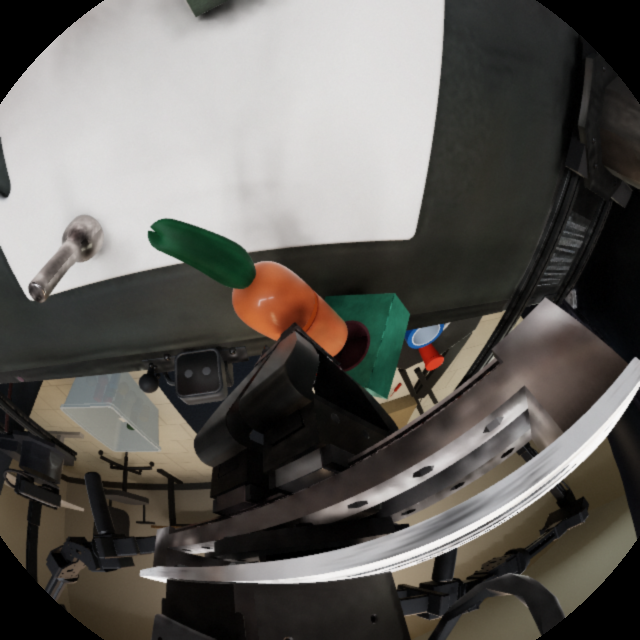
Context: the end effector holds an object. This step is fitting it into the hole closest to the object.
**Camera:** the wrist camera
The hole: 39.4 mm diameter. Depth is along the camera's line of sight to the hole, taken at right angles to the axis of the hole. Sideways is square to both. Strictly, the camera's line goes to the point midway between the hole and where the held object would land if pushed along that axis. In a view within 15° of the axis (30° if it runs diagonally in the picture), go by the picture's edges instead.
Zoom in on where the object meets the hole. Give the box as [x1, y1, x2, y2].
[70, 130, 390, 450]
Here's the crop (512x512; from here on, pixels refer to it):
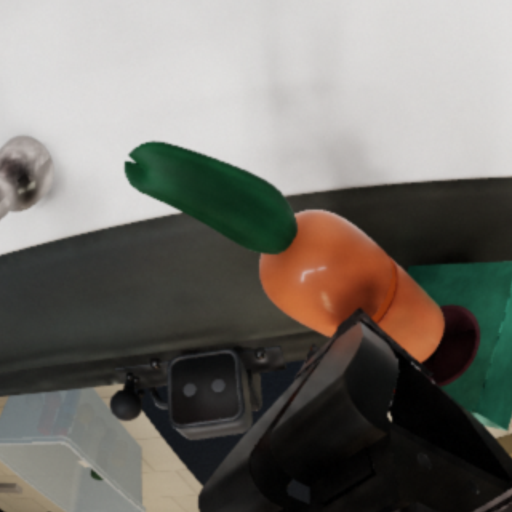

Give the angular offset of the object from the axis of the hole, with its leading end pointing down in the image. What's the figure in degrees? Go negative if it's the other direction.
-1

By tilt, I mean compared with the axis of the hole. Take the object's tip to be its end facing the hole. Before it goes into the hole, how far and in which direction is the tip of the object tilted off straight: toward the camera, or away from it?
5° away from the camera

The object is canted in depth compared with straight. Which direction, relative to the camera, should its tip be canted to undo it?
Toward the camera

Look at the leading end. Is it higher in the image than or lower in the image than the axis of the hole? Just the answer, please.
lower

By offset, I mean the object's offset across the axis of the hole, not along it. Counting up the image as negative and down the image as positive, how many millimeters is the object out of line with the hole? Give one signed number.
+2.8 mm

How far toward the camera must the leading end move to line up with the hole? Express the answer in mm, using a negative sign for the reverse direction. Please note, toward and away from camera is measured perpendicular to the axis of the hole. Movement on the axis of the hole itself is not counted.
2.3

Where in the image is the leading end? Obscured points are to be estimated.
(410,331)

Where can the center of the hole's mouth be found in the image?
(439,345)

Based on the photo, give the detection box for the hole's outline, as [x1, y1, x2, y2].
[405, 308, 476, 383]

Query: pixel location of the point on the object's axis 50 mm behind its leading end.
(335,280)

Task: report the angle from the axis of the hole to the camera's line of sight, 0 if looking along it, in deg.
42 deg

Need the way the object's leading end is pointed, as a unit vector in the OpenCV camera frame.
[0.56, 0.42, 0.71]

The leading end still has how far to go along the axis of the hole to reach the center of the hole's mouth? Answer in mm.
17.8 mm

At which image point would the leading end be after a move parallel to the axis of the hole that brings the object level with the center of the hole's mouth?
(432,347)

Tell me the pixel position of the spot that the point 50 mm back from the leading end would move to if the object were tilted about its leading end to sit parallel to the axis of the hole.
(331,274)
